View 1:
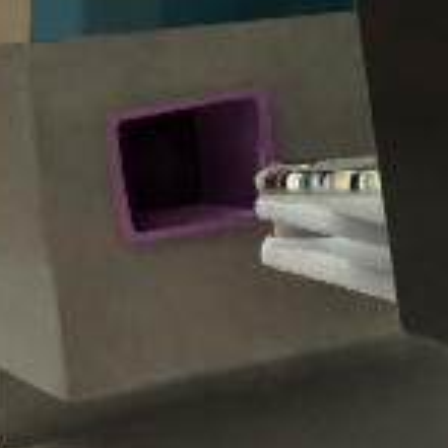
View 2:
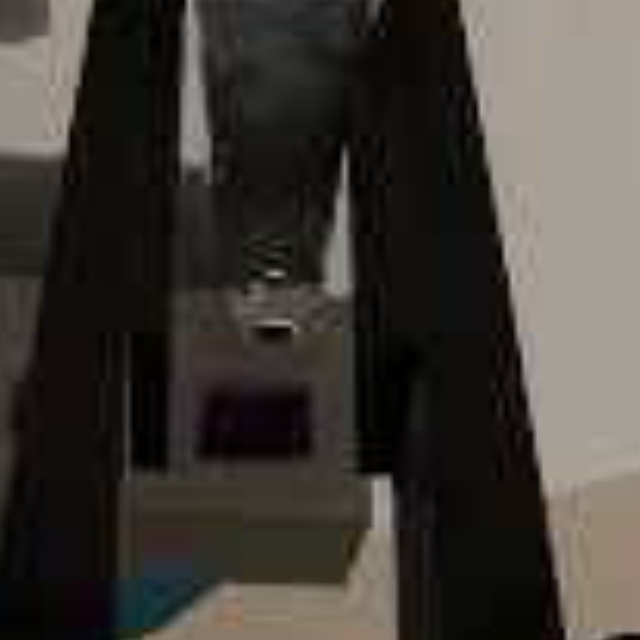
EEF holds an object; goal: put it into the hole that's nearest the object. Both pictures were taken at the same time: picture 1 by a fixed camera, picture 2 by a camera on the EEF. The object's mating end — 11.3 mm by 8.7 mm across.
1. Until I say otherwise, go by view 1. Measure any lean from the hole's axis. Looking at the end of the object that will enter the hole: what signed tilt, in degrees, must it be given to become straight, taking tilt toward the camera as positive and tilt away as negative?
-5.7°
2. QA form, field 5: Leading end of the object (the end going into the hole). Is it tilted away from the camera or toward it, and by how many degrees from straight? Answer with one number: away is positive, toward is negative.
-5.7°
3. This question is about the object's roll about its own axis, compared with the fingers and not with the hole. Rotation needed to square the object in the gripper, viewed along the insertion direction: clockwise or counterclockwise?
Counterclockwise
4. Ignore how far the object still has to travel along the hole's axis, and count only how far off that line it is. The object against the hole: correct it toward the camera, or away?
toward the camera
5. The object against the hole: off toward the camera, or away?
away
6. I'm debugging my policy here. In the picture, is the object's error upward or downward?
Downward
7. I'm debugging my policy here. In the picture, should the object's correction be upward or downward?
Upward
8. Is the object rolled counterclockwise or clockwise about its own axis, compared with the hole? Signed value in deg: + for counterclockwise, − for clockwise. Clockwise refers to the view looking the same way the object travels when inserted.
-2.6
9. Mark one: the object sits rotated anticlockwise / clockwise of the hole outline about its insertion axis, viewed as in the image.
clockwise
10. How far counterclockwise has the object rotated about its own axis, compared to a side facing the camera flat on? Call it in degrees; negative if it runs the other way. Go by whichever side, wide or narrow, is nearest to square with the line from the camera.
11.5
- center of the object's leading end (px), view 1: [285, 206]
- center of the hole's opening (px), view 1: [194, 163]
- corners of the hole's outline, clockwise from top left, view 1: [115, 113], [257, 96], [270, 211], [129, 234]
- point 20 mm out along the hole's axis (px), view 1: [287, 171]
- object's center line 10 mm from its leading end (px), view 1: [352, 213]
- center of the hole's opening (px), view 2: [256, 421]
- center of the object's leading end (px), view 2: [274, 323]
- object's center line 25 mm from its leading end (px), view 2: [278, 197]
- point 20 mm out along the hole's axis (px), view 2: [275, 340]
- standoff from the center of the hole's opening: 19 mm
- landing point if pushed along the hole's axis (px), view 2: [256, 400]
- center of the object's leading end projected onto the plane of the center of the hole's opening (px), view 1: [198, 195]
